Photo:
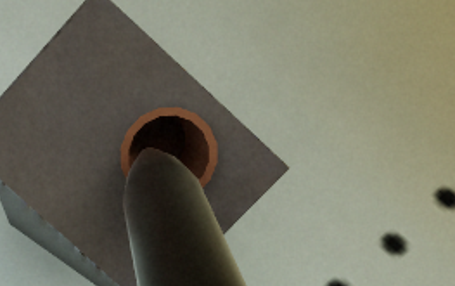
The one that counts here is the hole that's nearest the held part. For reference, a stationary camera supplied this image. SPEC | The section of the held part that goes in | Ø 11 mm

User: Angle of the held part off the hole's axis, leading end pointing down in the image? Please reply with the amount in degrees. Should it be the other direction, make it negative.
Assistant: -12
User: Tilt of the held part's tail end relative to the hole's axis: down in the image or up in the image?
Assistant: down
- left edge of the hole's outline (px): (128, 155)
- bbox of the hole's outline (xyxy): [128, 115, 208, 194]
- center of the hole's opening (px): (168, 155)
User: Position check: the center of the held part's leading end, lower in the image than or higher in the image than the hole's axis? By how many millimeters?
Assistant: higher, 0.2 mm
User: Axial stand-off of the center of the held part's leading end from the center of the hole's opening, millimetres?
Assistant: Unclear when looking along the axis: about 0 to 8 mm. A look from the side would settle it.
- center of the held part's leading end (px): (149, 156)
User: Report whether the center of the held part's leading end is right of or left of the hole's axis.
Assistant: left
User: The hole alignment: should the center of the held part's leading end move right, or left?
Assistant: right
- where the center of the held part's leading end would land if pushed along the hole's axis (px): (147, 154)
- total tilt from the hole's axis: 12°
